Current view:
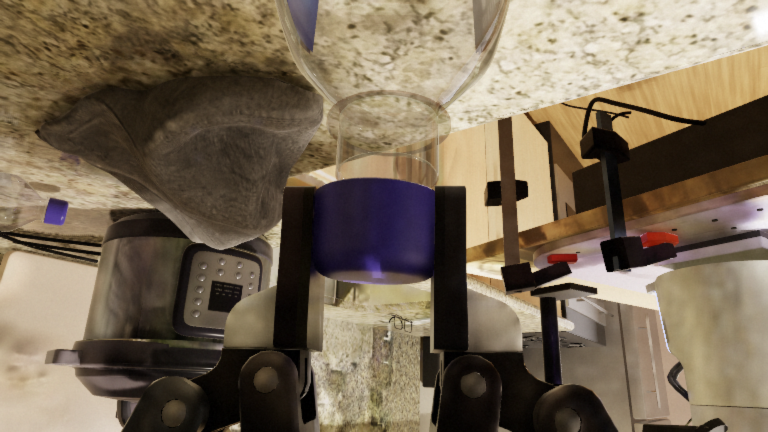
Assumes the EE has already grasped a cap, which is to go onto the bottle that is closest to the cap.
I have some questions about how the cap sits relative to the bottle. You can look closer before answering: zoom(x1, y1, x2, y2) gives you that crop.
zoom(270, 150, 470, 350)
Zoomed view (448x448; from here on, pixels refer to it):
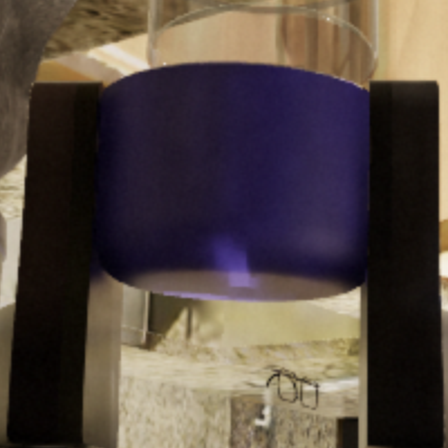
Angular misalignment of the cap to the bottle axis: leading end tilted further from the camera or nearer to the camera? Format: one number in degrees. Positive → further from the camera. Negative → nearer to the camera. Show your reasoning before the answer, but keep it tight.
If it were straight, the cap would be seen about 69° from end-on
It's seen about 73° from end-on
Its tail end leans 73 - 69 = 4° further from the camera, so its leading end points nearer to the camera
So: -4
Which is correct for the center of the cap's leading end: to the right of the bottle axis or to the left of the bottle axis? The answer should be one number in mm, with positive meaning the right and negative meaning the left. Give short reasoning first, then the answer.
Leading end at (242, 106), bottle at (261, 63)
Gap along the axis ≈ 4.2 mm
Pushed straight on, it lands at (243, 71)
Its miss has a component of 17.2 px to the left
Scale that way ≈ 9.03 px/mm
Offset = 17.2 / 9.03 = 1.9 mm
So: -1.9
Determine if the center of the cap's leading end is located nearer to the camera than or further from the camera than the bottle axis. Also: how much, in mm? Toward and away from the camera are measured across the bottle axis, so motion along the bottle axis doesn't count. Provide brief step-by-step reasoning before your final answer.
Leading end at (242, 106), bottle at (261, 63)
Gap along the axis ≈ 4.2 mm
Pushed straight on, it lands at (243, 71)
Its miss has a component of 8.7 px further from the camera
Scale that way ≈ 3.54 px/mm
Offset = 8.7 / 3.54 = 2.5 mm
So: Further, 2.5 mm
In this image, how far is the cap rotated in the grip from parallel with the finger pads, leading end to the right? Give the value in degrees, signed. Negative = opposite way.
+1
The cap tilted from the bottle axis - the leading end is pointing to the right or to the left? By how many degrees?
Right, 1°
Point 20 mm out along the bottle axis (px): (255, 240)
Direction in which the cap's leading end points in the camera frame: [0.04, -0.97, 0.26]
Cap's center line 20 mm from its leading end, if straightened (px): (236, 284)
